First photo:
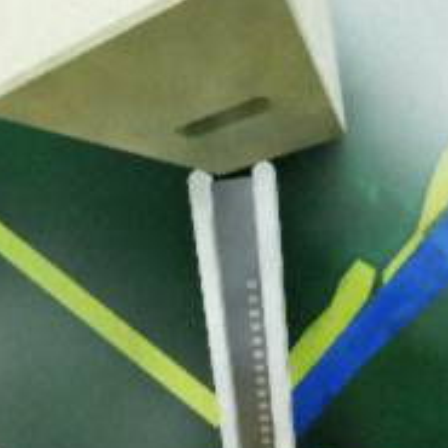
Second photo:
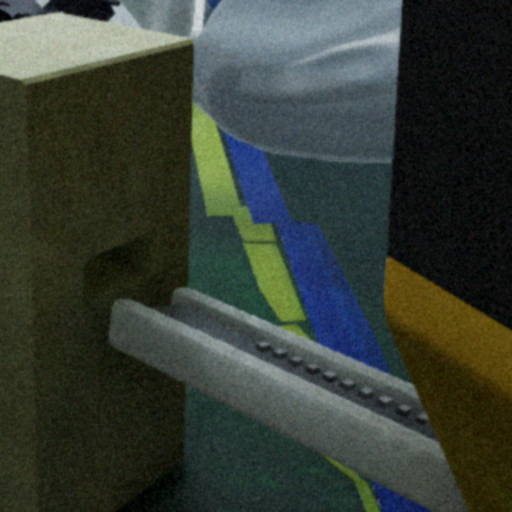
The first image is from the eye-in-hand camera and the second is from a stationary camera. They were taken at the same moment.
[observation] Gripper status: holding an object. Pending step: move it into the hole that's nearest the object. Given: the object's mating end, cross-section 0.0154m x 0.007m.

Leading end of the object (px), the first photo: (231, 168)
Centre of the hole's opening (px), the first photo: (223, 119)
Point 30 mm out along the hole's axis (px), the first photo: (262, 299)
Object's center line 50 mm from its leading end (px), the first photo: (256, 419)
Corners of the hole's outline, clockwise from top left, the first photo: (170, 130), (263, 94), (276, 107), (190, 139)
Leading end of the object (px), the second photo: (145, 313)
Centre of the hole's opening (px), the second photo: (121, 268)
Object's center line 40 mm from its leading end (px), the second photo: (371, 419)
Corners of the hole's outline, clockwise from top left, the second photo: (83, 261), (157, 228), (156, 274), (83, 310)
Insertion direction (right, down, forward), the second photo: [-0.82, -0.22, 0.54]
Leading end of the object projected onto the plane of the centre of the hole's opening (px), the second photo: (112, 300)
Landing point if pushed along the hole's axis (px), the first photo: (222, 128)
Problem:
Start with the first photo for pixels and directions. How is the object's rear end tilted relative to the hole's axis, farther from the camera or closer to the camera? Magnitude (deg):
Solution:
Farther, 1.3°
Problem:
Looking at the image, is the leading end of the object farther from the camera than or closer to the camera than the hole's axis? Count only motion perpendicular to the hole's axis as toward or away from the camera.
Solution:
Farther
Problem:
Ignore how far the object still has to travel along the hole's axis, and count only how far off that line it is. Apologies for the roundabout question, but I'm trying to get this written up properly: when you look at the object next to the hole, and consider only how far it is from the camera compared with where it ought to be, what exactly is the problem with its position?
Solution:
It's too far from the camera
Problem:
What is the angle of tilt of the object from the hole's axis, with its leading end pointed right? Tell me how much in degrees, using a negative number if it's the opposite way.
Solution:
7.1
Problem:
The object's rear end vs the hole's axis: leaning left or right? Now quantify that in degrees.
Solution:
Left, 7.1°
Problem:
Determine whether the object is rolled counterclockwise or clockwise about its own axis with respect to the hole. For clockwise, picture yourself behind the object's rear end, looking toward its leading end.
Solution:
Clockwise
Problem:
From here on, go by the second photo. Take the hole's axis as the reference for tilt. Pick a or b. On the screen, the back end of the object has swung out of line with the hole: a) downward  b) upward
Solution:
a
